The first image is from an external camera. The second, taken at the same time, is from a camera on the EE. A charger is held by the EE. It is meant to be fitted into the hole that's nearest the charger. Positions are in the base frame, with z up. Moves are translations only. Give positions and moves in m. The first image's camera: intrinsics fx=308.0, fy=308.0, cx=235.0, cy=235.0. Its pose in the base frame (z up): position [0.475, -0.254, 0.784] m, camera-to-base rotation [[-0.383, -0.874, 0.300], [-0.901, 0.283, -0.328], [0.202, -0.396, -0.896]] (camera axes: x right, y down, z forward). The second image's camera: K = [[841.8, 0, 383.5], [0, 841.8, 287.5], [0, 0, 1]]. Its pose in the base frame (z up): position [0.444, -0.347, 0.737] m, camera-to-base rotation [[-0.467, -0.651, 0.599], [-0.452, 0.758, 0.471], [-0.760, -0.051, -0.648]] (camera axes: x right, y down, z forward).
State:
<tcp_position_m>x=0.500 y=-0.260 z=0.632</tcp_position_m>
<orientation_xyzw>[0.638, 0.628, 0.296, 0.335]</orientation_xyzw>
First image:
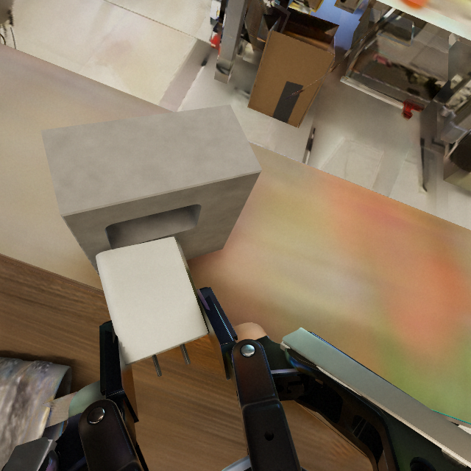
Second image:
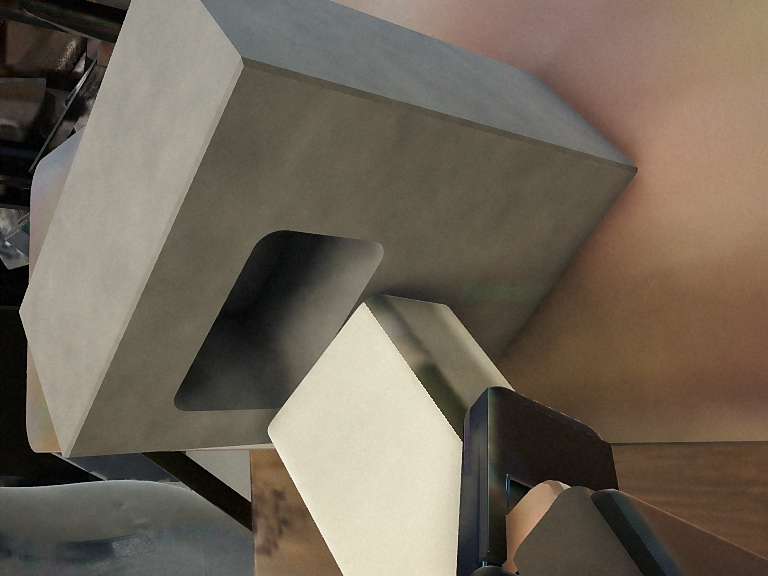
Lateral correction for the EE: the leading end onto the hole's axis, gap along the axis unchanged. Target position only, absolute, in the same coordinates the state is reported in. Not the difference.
x=0.500 y=-0.270 z=0.654
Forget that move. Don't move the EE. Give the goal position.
x=0.500 y=-0.260 z=0.632
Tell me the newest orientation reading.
[0.638, 0.628, 0.296, 0.335]
